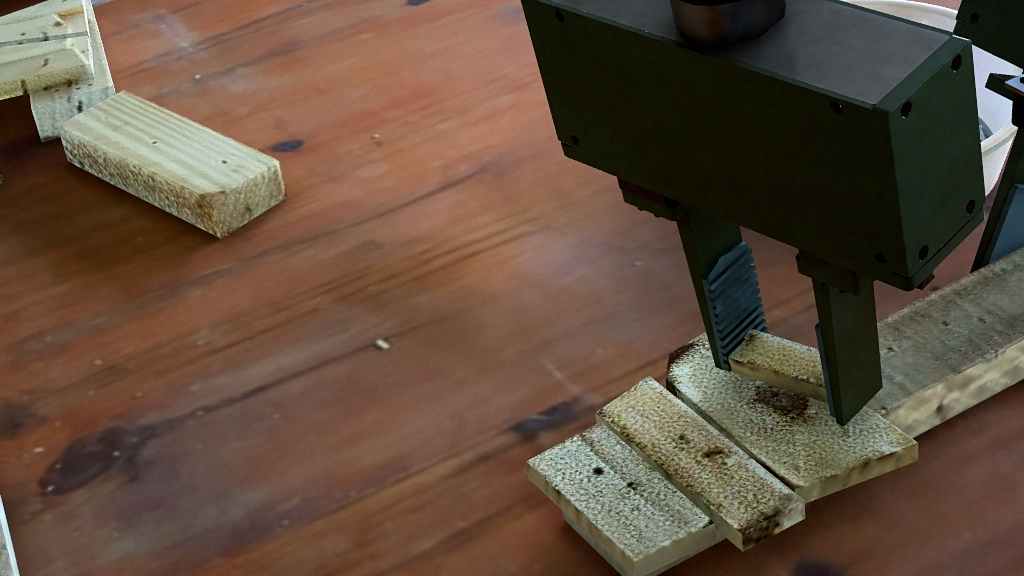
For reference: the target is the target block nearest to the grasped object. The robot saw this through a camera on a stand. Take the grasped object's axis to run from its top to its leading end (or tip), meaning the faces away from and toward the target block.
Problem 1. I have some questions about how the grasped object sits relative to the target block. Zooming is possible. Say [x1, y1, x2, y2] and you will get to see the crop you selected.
[464, 16, 1024, 576]
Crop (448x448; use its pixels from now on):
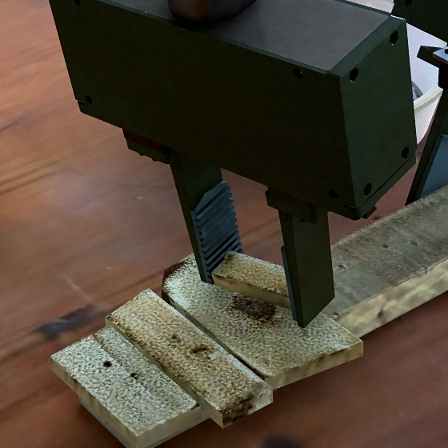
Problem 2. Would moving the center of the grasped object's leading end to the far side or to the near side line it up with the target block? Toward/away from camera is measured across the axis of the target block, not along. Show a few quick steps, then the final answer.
Leading end at [267, 288], target block at [246, 305]
Gap along the axis ≈ 5.5 mm
Pushed straight on, it lands at [268, 297]
Its miss has a component of 7.6 px to the far side
Scale that way ≈ 1.31 px/mm
Offset = 7.6 / 1.31 = 5.8 mm
=> Near side
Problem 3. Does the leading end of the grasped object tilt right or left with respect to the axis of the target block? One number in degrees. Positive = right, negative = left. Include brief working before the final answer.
Leading end at [267, 288]
10 mm back along its center line: [264, 273]
If it were straight, that would be at [266, 271]
The difference has a component of 2.8 px left
At about 2.17 px/mm, that's 2.8 / 2.17 = 1.3 mm
Its top leans asin(1.3 / 10) = 7° that way, so its leading end points right
=> 7
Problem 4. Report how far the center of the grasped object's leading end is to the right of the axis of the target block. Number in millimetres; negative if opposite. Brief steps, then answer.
Leading end at [267, 288], target block at [246, 305]
Gap along the axis ≈ 5.5 mm
Pushed straight on, it lands at [268, 297]
Its miss has a component of 21.6 px right
Scale that way ≈ 2.14 px/mm
Offset = 21.6 / 2.14 = 10.1 mm
=> 10.1
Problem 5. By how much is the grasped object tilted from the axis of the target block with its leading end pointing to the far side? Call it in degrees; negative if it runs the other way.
9
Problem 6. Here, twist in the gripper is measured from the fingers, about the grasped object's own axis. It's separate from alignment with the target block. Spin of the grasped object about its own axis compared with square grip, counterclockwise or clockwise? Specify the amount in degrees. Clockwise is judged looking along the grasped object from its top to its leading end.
Counterclockwise, 7°
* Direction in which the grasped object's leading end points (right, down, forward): [0.26, 0.71, 0.65]
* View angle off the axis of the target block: 52°
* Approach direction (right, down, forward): [0.12, 0.82, 0.56]
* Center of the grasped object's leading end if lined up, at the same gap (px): [246, 296]
